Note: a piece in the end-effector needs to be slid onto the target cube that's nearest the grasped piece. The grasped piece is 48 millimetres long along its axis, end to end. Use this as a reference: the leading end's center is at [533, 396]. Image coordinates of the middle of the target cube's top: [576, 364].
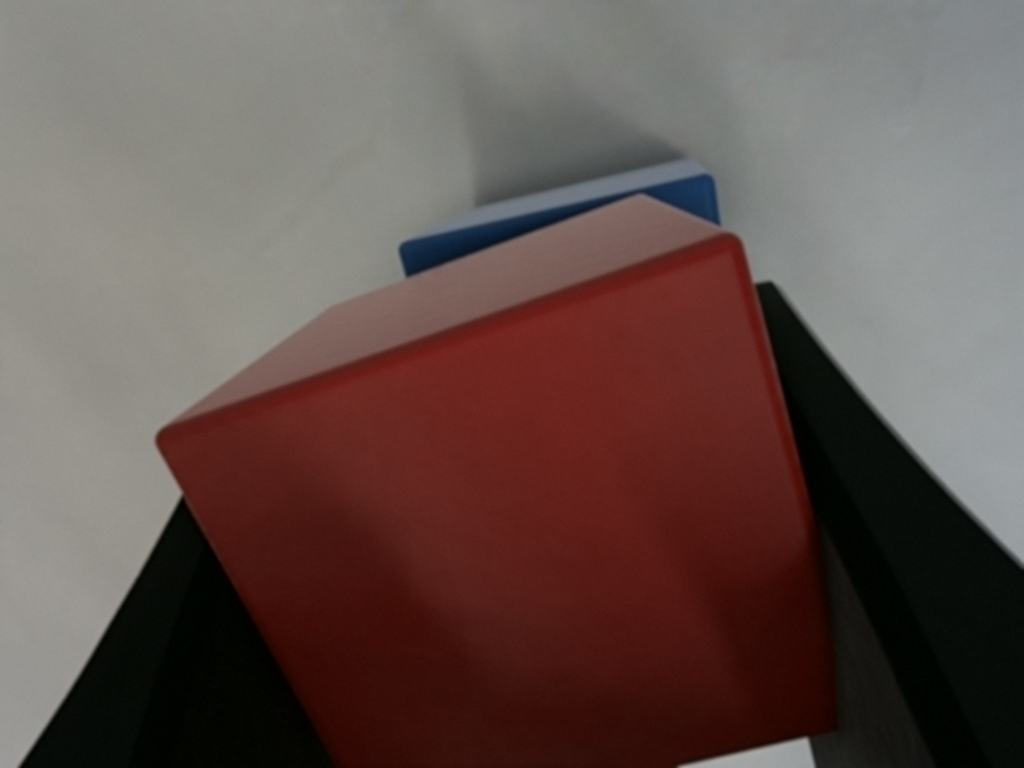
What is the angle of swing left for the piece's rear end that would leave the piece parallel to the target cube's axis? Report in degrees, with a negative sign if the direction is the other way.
+7

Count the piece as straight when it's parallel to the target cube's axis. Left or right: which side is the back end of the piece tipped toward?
Right

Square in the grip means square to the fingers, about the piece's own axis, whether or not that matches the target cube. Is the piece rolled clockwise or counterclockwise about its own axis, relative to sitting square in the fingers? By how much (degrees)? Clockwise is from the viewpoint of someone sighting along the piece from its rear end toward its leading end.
9 degrees counterclockwise

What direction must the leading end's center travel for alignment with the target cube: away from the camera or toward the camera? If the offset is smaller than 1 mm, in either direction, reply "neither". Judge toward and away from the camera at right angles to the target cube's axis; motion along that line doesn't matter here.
Toward

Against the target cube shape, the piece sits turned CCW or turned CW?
CCW

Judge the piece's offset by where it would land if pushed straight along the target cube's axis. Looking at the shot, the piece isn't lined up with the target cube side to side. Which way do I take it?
Right

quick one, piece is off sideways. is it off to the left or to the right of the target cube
to the left

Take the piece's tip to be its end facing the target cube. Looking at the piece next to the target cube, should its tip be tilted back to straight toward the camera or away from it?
Its tip should be tilted back toward the camera.

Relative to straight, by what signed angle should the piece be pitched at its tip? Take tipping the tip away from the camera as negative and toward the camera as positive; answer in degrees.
+5°
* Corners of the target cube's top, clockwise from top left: [391, 243], [715, 170], [757, 482], [469, 513]
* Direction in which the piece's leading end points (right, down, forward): [0.05, -0.32, 0.95]
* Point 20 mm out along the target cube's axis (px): [561, 413]
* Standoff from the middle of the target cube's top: 7.3 mm
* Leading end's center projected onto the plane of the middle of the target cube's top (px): [541, 379]
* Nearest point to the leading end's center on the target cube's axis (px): [571, 380]
